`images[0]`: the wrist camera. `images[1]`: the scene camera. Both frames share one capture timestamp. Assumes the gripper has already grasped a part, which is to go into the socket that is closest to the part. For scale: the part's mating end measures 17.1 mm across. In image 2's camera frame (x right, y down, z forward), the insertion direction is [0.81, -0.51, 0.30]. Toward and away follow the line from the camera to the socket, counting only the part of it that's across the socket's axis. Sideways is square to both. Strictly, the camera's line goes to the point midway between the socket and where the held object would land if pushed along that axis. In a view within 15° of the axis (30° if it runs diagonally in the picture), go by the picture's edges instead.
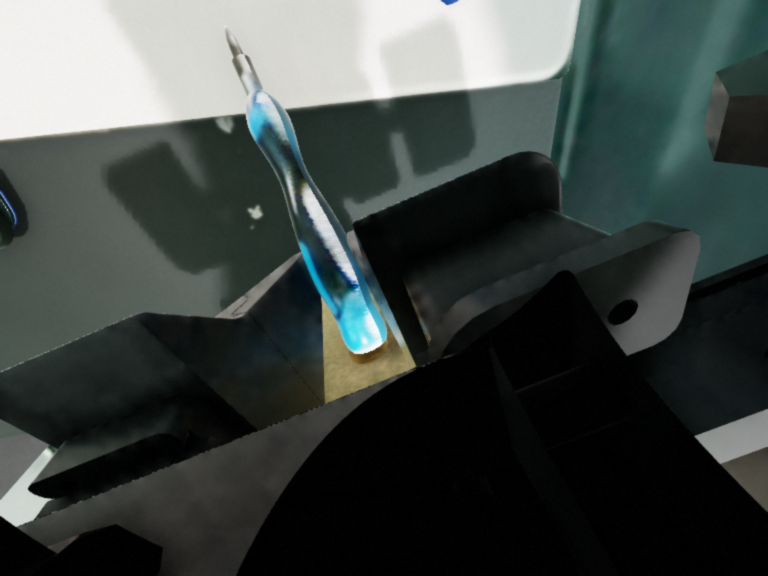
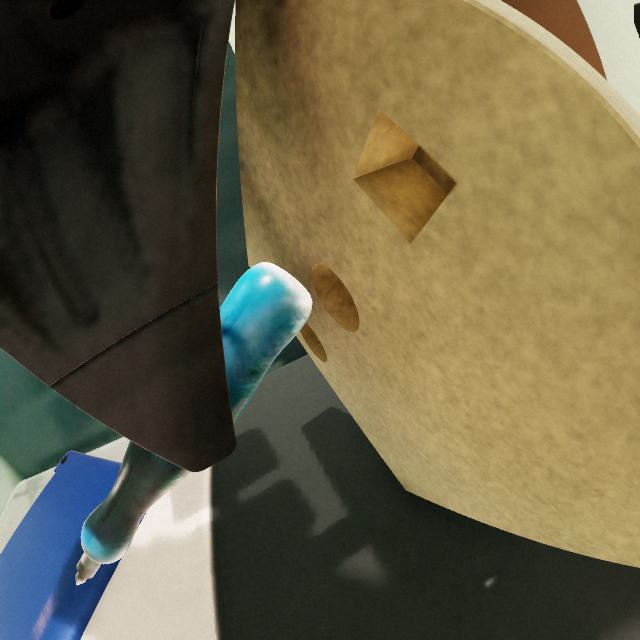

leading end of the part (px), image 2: (290, 278)
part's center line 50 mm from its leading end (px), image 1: (316, 225)
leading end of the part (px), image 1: (371, 346)
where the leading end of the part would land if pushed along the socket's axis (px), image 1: (377, 358)
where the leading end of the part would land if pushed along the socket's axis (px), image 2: (314, 265)
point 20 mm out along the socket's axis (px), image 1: (348, 312)
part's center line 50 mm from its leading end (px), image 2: (161, 450)
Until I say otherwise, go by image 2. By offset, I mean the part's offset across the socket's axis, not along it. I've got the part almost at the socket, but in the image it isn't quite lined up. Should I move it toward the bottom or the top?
bottom
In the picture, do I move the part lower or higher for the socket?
Move it lower in the picture.
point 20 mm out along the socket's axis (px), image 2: (258, 345)
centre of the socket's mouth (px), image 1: (367, 347)
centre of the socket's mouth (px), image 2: (334, 298)
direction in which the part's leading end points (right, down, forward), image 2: [0.61, -0.79, 0.12]
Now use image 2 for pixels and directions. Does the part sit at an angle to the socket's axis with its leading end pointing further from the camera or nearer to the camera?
nearer
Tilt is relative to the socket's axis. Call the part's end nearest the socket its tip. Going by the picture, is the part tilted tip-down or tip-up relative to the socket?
tip-up
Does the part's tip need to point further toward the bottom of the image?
Yes
